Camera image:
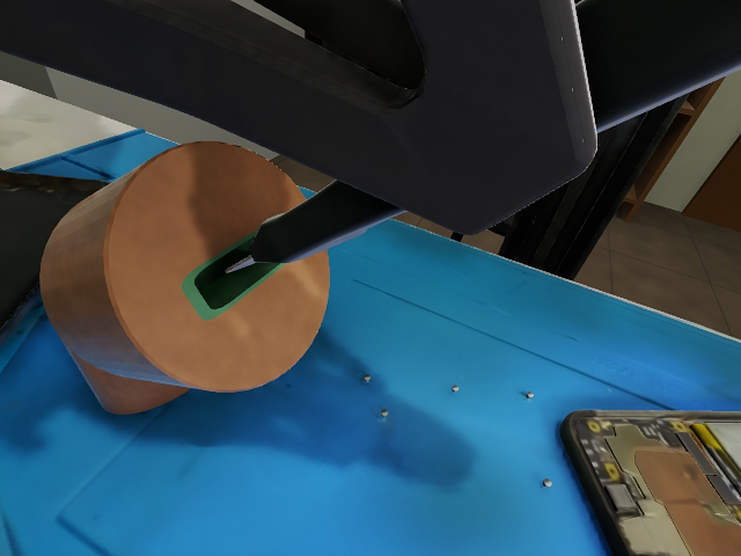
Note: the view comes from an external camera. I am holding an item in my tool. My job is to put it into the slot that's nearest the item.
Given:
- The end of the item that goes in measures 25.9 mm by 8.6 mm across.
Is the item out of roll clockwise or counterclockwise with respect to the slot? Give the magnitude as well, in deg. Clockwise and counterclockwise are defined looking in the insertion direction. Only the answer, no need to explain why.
Clockwise, 13°
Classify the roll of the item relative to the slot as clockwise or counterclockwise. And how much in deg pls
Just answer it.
Clockwise, 13°
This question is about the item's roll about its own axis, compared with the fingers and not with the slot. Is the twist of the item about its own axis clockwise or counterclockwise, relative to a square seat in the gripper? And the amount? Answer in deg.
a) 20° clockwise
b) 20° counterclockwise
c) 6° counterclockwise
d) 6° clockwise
a
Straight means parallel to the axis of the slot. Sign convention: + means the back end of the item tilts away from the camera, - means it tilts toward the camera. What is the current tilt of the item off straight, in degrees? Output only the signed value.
-5
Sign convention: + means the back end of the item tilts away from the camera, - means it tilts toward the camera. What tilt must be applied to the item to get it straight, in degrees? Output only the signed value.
+5
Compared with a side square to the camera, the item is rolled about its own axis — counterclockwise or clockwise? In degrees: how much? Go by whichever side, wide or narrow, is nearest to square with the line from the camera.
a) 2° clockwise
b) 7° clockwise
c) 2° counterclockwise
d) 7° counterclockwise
b
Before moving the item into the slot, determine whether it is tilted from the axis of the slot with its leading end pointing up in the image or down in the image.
Down
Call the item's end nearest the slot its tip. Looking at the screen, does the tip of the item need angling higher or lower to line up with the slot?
Higher
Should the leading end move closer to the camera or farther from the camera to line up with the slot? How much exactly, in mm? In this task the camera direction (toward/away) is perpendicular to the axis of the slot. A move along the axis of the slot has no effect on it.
0 mm
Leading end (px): (258, 260)
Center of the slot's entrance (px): (246, 265)
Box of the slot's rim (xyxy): [189, 223, 291, 314]
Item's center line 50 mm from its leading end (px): (438, 163)
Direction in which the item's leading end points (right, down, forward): [-0.70, 0.24, 0.67]
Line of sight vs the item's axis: 34°
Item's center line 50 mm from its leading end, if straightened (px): (465, 221)
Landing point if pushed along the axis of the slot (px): (245, 262)
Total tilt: 11°
